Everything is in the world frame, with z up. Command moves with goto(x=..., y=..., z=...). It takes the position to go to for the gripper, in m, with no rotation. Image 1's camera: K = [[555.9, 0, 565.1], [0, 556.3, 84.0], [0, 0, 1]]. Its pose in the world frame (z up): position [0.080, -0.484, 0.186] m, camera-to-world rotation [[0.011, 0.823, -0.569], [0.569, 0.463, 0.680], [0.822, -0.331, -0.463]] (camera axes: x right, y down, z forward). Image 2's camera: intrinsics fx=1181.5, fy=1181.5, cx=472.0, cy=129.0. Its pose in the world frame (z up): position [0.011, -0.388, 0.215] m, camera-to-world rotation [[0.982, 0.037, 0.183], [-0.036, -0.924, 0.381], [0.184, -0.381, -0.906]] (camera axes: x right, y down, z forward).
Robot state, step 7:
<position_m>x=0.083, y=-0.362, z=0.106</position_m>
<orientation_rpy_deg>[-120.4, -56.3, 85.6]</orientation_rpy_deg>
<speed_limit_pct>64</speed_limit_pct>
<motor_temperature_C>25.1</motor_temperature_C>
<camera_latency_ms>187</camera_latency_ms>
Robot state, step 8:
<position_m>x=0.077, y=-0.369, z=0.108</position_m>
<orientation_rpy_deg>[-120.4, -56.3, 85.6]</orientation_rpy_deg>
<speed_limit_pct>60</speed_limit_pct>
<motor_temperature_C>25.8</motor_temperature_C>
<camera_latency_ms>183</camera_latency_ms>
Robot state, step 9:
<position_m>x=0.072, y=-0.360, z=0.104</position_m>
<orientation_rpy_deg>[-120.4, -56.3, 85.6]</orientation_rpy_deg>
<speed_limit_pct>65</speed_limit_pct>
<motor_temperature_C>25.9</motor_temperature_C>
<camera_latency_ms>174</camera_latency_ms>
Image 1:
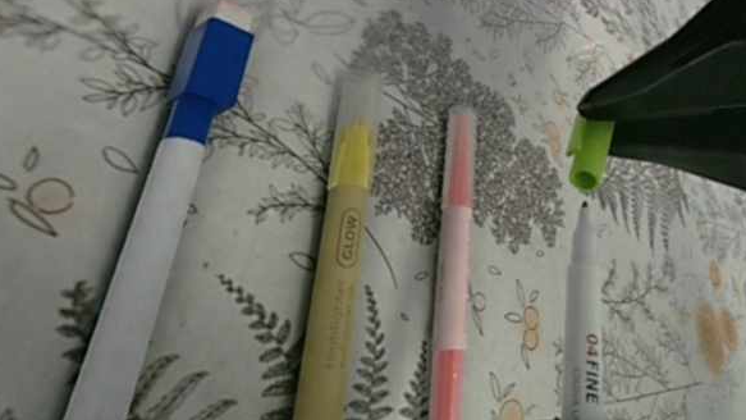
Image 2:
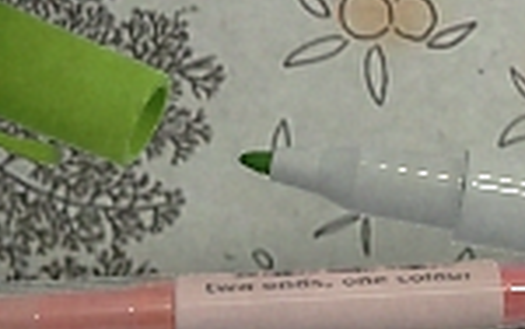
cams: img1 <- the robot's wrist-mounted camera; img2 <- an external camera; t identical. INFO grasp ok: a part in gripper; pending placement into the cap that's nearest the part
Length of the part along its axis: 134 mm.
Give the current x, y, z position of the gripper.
x=0.072, y=-0.360, z=0.104
